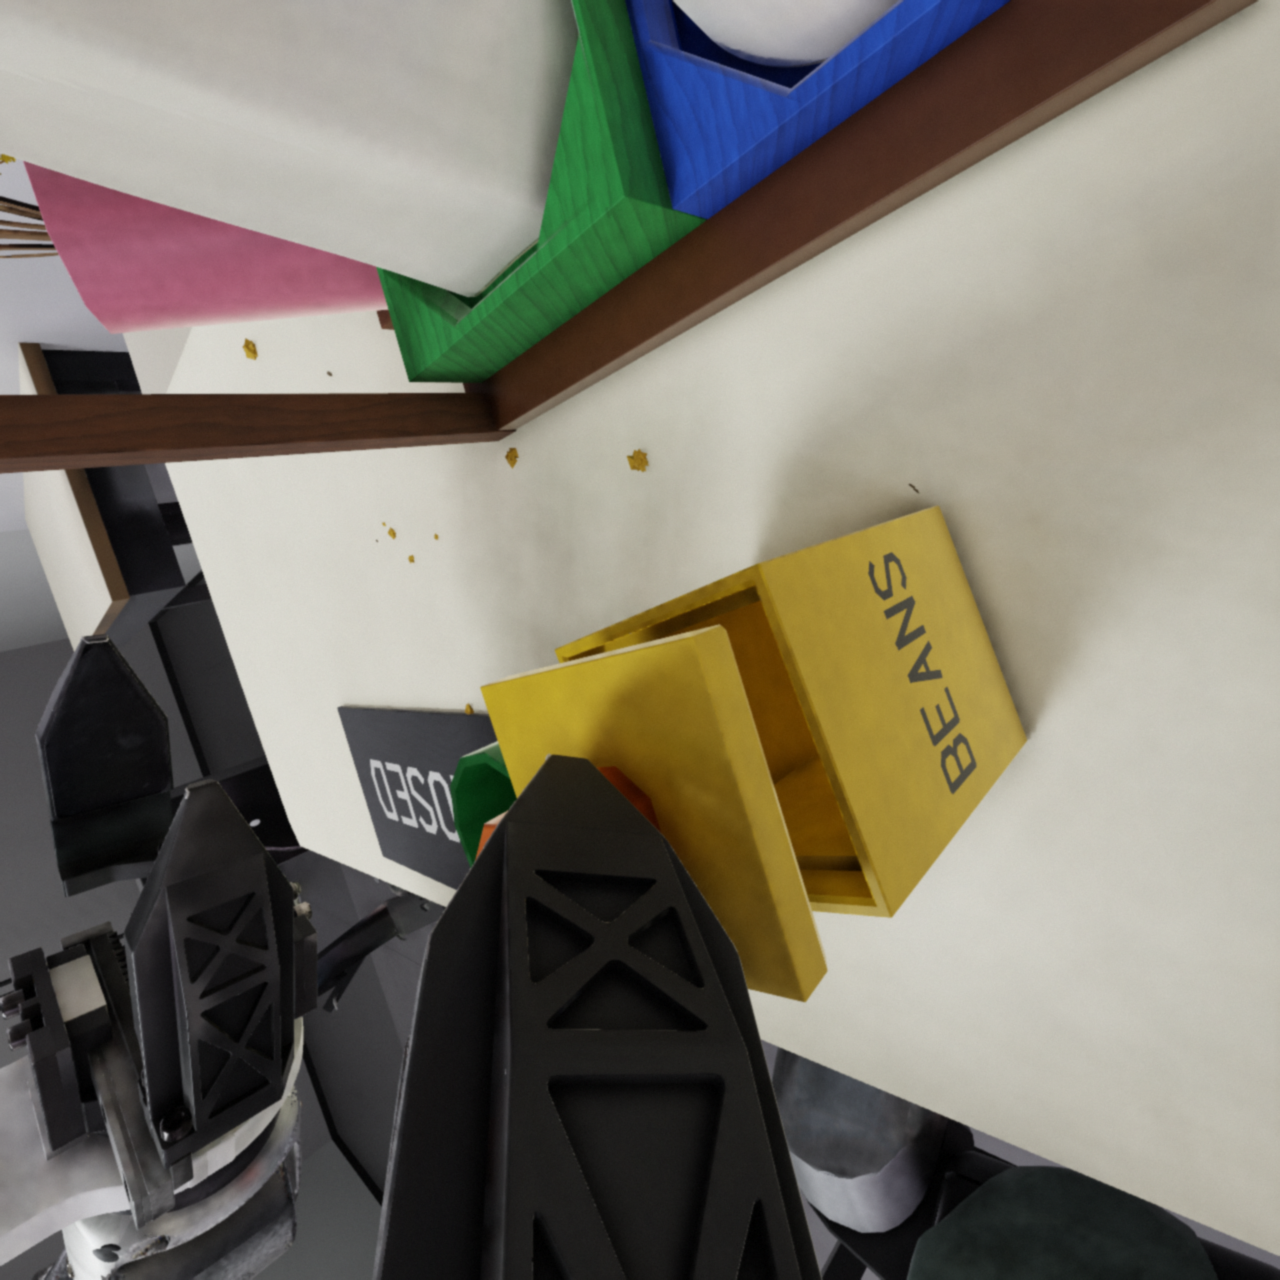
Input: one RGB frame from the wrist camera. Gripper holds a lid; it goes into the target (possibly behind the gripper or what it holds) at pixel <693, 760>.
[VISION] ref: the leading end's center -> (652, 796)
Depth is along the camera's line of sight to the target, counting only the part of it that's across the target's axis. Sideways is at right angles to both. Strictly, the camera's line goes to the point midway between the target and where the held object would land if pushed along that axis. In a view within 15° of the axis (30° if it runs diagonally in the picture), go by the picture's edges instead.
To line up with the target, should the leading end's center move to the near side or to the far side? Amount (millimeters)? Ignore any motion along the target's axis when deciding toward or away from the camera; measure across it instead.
Far side, 2.3 mm

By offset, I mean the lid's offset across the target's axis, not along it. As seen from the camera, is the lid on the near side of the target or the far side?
near

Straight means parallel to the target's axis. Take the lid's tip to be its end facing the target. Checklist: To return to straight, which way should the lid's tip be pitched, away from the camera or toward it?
The tip should be pitched 3° toward the camera.

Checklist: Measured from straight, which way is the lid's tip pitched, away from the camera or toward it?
The tip is pitched 3° away from the camera.

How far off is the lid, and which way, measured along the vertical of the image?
1.4 mm toward the bottom

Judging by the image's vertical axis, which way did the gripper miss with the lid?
Down

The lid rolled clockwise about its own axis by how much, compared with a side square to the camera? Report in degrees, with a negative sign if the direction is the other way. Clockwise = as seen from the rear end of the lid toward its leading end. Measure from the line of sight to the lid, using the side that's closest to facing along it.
22

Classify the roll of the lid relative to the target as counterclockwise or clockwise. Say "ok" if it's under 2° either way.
Clockwise

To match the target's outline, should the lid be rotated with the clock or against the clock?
against
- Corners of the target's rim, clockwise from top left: (563, 657), (752, 581), (874, 904), (650, 889)
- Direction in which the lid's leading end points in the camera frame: [0.65, -0.25, 0.72]
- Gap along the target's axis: 12.9 mm
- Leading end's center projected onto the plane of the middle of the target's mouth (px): (706, 762)
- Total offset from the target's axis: 2.7 mm
